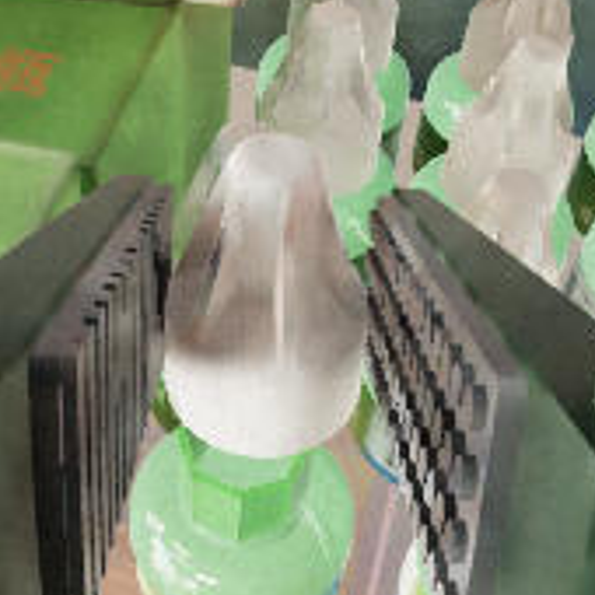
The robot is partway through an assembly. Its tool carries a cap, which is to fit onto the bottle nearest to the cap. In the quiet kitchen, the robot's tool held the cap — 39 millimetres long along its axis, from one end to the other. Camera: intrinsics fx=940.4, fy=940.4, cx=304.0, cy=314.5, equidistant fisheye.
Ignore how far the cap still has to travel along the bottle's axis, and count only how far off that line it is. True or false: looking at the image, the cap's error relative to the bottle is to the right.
True
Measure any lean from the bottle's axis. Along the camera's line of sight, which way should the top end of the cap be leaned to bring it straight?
Toward the camera
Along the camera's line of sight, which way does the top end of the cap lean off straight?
Away from the camera
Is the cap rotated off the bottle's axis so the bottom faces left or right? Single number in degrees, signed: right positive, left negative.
1
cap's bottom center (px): (263, 376)
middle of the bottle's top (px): (245, 436)
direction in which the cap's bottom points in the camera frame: [-0.07, 0.66, 0.74]
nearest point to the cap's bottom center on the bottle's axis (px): (248, 376)
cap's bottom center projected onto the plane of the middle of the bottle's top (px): (258, 437)
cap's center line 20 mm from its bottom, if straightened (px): (270, 284)
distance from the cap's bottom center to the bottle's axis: 2.0 mm
